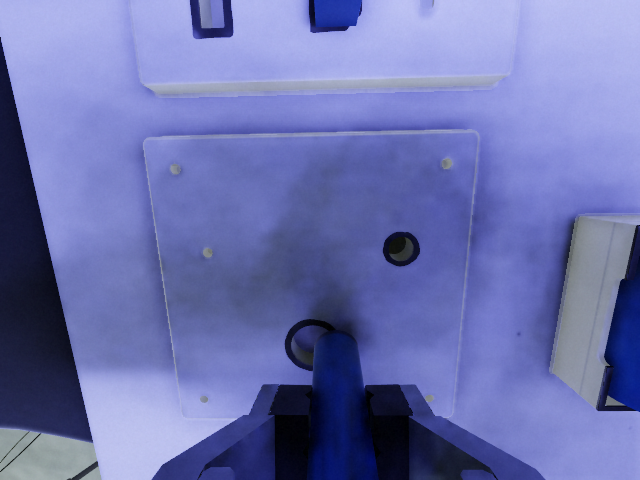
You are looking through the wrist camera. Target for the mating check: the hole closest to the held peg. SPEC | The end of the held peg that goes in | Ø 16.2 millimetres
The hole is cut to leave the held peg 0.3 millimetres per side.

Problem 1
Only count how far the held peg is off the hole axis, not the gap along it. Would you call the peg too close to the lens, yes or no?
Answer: Yes
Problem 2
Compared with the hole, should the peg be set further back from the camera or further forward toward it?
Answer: Further back
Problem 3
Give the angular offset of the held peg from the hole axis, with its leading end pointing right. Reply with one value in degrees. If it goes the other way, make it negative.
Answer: 0
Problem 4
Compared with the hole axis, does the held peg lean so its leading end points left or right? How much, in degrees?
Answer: 0 deg
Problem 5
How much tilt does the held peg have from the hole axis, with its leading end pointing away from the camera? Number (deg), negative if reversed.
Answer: -7
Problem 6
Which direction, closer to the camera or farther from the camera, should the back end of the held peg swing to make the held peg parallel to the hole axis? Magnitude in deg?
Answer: Closer, 7 deg
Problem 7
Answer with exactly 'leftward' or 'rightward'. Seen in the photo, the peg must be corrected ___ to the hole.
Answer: leftward
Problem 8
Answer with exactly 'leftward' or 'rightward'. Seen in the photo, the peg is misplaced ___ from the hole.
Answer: rightward
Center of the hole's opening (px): (313, 345)
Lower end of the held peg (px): (336, 347)
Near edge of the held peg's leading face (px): (336, 329)
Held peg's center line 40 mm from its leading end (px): (340, 464)
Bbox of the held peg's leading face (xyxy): [314, 329, 357, 364]
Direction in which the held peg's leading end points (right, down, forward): [0.02, -0.34, 0.94]
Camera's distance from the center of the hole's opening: 11.5 cm
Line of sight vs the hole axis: 33 deg
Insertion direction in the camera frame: [0.02, -0.21, 0.98]
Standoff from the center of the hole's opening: 2.8 mm
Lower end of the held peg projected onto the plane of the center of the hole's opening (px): (335, 343)
